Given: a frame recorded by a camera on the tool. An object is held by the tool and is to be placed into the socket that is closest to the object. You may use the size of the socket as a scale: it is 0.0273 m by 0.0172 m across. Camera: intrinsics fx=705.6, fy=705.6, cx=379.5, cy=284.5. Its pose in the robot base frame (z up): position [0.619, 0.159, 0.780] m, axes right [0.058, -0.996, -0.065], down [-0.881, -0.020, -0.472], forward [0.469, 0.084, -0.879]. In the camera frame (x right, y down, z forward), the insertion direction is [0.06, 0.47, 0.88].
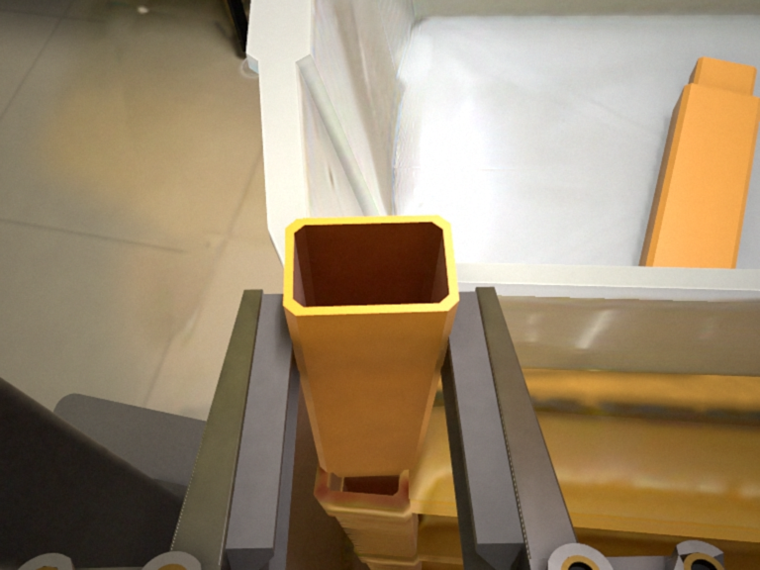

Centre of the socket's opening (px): [364, 470]
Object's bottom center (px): [368, 454]
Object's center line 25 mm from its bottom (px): [368, 434]
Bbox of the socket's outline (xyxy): [325, 445, 402, 496]
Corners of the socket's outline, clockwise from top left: [331, 445], [402, 450], [398, 496], [325, 490]
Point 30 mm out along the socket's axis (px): [356, 449]
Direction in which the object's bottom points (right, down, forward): [-0.02, 0.48, 0.88]

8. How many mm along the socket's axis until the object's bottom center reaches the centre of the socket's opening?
Unclear when looking along the axis: about 0 to 15 mm. A side view would settle it.
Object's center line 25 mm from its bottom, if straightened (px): [362, 435]
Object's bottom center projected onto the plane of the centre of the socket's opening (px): [369, 458]

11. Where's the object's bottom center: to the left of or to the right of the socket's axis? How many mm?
2.1 mm right

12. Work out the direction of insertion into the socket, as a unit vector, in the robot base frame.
[0.00, 0.00, -1.00]

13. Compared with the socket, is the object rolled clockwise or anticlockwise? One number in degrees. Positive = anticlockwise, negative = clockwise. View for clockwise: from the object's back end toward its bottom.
7.8

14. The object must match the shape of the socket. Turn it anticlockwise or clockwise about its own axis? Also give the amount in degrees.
7.8° clockwise

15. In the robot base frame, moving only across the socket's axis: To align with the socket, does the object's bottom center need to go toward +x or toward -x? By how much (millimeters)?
4.4 mm -x

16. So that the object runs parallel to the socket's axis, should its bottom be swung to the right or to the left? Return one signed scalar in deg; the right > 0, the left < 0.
4.7

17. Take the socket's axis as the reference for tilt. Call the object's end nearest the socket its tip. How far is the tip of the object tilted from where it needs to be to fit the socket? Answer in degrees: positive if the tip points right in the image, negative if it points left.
-4.7°

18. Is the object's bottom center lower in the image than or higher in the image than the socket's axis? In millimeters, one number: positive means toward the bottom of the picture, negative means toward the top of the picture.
-4.3

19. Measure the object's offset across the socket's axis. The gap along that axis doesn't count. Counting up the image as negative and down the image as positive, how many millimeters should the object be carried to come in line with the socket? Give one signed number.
+4.3 mm

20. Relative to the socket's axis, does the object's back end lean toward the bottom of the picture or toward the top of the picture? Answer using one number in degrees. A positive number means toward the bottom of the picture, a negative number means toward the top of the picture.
-0.3

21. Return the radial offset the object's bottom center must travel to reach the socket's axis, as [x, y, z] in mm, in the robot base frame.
[-4.4, 1.8, 0.0]

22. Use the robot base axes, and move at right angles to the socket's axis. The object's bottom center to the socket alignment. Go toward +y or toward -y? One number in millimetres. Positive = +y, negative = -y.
1.8

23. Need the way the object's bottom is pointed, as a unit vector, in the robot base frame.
[-0.01, 0.08, -1.00]

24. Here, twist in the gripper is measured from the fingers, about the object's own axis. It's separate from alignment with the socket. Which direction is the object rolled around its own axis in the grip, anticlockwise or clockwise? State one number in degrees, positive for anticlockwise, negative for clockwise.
1.1
